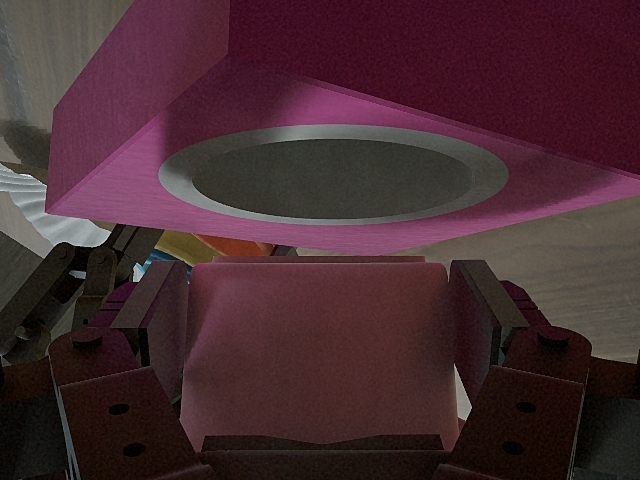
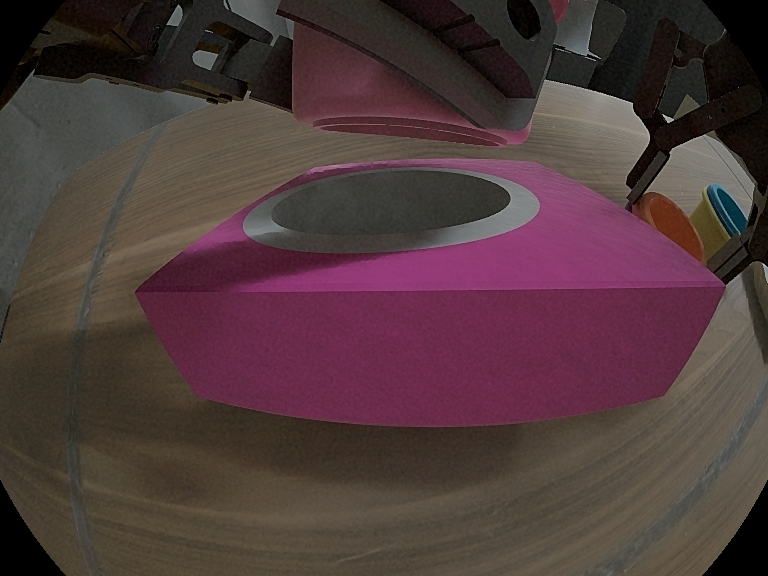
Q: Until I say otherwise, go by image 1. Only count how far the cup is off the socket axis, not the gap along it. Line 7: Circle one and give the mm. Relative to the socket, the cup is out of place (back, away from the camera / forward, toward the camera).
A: Back, away from the camera, 5 mm
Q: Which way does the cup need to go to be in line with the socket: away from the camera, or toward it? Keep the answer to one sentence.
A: It needs to go toward the camera.
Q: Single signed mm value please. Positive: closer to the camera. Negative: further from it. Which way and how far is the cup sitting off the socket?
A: -5
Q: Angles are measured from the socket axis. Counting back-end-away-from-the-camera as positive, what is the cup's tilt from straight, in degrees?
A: 10 degrees
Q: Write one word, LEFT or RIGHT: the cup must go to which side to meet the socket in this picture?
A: RIGHT
